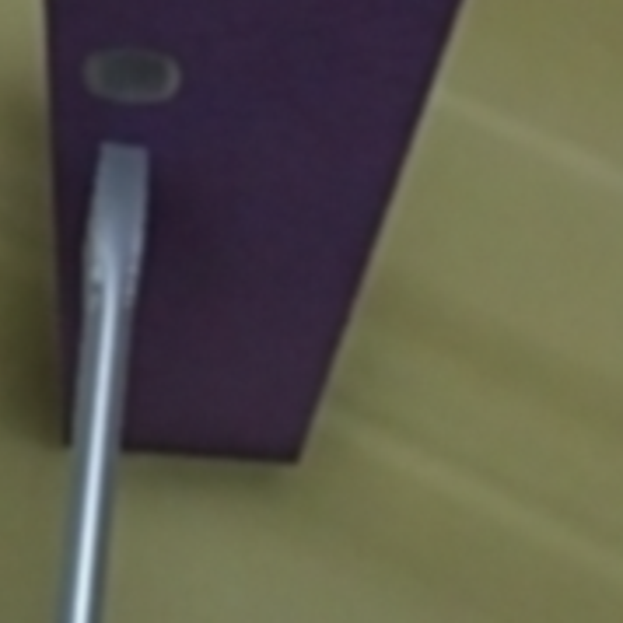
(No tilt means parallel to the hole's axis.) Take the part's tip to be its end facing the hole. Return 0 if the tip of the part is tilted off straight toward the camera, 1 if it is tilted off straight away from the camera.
0
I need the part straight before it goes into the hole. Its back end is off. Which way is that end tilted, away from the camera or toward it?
Away from the camera.
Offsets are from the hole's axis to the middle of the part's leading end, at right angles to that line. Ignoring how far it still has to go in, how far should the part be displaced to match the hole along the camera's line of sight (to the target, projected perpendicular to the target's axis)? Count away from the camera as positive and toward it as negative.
-7.2 mm
